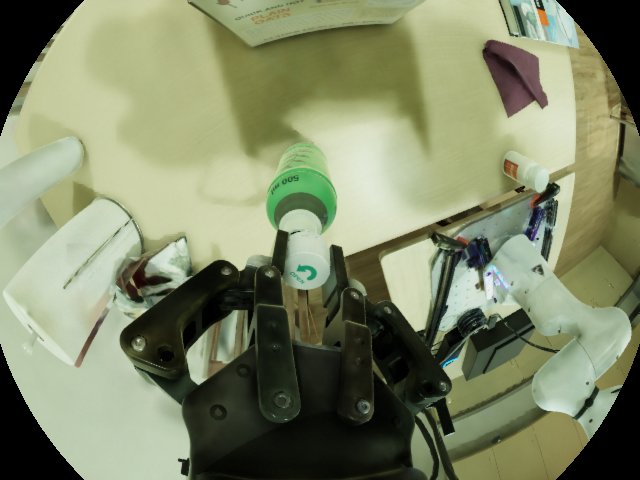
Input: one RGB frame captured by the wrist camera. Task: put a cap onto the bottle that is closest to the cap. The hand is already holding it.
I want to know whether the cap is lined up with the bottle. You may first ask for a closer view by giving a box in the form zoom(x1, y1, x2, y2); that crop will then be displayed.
zoom(260, 210, 360, 310)
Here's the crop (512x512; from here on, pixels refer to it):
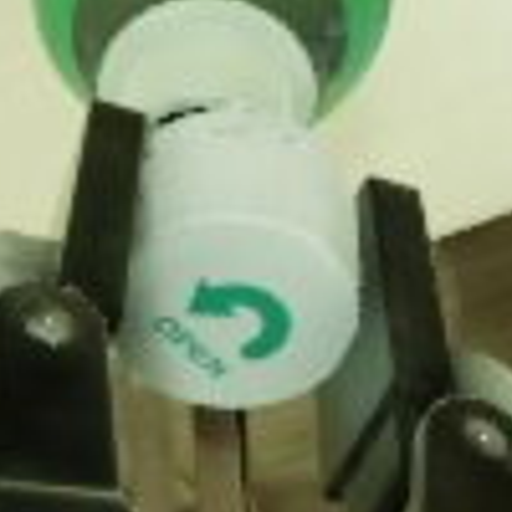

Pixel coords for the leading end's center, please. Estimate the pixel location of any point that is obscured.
(232, 210)

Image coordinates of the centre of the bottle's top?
(202, 175)

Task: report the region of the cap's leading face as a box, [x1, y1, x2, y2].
[111, 108, 354, 301]

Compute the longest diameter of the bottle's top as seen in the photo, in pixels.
188

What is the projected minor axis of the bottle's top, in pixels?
153

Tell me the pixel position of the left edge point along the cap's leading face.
(111, 207)

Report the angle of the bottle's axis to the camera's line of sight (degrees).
35

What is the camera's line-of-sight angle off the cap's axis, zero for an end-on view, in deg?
37

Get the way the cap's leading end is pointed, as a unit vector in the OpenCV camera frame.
[-0.04, -0.57, 0.82]

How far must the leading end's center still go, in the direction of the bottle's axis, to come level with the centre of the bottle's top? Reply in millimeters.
11 mm

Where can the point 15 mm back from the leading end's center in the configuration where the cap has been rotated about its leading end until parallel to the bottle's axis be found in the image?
(232, 288)

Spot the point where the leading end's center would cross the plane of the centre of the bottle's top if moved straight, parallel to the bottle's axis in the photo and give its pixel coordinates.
(233, 162)

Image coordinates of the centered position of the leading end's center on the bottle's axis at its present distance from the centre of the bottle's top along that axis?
(200, 223)

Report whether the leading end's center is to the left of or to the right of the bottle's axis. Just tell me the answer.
right

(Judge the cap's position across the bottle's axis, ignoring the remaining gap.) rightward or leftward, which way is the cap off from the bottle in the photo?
rightward

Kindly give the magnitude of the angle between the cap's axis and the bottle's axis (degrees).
0
